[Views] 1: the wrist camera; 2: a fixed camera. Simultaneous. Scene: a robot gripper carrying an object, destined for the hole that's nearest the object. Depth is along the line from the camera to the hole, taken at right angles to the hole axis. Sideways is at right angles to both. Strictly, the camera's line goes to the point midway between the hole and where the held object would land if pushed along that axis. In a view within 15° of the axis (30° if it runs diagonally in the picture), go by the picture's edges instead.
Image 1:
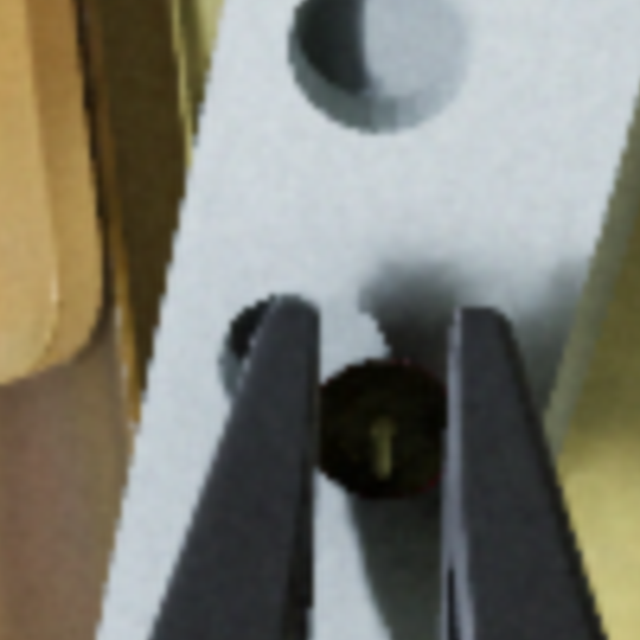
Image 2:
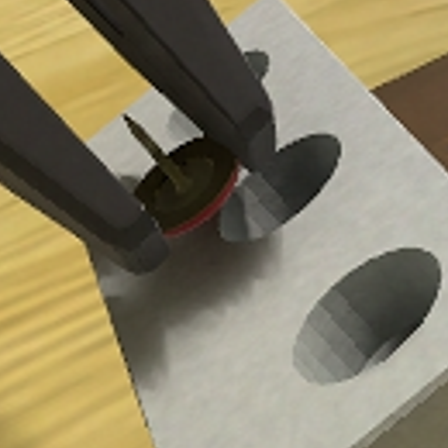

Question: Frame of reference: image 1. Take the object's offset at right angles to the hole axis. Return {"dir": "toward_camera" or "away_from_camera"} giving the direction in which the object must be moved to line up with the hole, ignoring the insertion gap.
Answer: {"dir": "toward_camera"}
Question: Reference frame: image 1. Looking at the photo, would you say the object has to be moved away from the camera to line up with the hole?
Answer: No
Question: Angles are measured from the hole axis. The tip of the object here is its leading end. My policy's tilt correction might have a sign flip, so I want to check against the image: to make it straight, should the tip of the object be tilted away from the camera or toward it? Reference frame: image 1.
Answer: The tip should be tilted toward the camera.
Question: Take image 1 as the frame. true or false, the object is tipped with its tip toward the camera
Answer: false
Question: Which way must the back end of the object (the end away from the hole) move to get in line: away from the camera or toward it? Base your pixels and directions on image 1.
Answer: Away from the camera
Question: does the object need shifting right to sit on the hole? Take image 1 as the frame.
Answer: no
